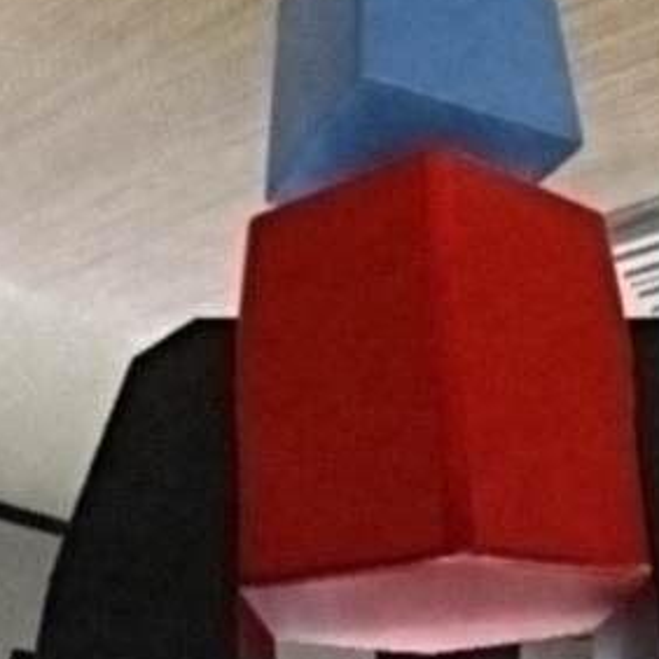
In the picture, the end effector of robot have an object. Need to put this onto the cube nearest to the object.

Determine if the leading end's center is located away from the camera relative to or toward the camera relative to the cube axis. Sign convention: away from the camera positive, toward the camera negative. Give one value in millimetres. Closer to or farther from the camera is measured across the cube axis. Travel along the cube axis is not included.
2
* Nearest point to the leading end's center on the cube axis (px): (423, 264)
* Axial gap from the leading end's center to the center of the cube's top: 12 mm
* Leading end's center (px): (426, 272)
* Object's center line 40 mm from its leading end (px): (439, 612)
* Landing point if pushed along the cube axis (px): (422, 187)
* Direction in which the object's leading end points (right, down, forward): [-0.01, -0.74, 0.67]
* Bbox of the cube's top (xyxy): [260, 73, 590, 255]
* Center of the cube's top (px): (419, 179)
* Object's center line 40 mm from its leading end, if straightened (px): (442, 619)
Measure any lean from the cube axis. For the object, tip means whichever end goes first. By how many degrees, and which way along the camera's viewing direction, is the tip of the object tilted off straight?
7° away from the camera
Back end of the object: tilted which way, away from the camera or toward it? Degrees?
Toward the camera, 7°
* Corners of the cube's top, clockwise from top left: (358, 73), (590, 146), (463, 255), (260, 208)
